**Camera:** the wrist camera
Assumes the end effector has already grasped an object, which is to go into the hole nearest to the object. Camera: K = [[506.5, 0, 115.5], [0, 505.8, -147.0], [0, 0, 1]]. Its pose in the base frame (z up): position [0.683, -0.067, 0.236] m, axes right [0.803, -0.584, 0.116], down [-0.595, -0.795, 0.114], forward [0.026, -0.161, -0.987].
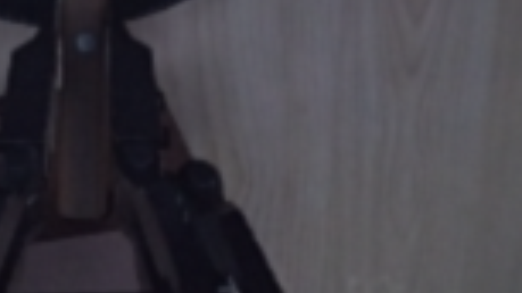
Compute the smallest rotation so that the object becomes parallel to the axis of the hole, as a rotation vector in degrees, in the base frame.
[0, 0, 0]
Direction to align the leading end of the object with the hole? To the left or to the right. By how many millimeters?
right, 2 mm
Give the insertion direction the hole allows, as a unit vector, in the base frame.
[-0.60, -0.80, 0.00]
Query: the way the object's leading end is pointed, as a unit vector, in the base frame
[-0.60, -0.80, -0.01]
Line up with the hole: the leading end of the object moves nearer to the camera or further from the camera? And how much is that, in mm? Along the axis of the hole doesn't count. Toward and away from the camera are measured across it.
further, 3 mm
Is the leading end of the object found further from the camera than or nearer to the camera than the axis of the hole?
nearer
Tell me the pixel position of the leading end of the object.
(82, 208)
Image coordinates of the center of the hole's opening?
(87, 204)
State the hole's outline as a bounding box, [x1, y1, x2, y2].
[59, 187, 115, 222]
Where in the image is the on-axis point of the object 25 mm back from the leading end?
(83, 141)
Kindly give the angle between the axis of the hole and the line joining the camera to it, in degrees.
49°
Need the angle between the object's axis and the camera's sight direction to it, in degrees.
48°
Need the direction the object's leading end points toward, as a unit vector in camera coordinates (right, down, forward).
[-0.01, 0.99, 0.12]
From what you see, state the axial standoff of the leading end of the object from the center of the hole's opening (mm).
1 mm
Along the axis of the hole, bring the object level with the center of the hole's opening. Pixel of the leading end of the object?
(82, 211)
